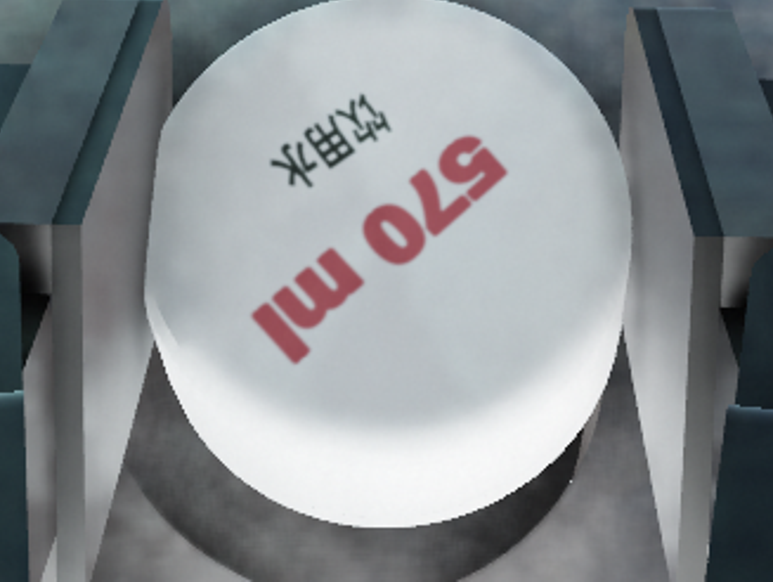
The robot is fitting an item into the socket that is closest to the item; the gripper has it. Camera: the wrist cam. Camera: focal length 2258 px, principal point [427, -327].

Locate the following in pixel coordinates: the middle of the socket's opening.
[354, 339]
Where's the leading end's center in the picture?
[391, 301]
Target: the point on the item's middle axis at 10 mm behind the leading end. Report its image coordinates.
[385, 248]
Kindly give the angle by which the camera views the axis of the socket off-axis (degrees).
19
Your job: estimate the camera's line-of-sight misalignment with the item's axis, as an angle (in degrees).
20
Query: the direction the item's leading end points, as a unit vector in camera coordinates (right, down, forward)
[0.03, 0.58, 0.81]
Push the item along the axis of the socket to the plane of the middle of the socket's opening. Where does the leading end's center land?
[385, 329]
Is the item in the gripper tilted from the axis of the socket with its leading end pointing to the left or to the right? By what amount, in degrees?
7° right
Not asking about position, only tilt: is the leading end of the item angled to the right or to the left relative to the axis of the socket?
Right
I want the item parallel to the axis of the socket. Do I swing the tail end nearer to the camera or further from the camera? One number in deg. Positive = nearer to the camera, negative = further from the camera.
-1
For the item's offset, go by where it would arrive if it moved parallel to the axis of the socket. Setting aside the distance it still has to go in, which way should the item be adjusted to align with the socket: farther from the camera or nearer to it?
Nearer
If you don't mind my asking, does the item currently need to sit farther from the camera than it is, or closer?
closer
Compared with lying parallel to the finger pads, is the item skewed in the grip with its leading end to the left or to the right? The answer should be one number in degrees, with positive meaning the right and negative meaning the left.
2
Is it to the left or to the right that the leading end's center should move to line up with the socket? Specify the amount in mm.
2.1 mm left
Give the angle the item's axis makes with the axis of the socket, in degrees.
7
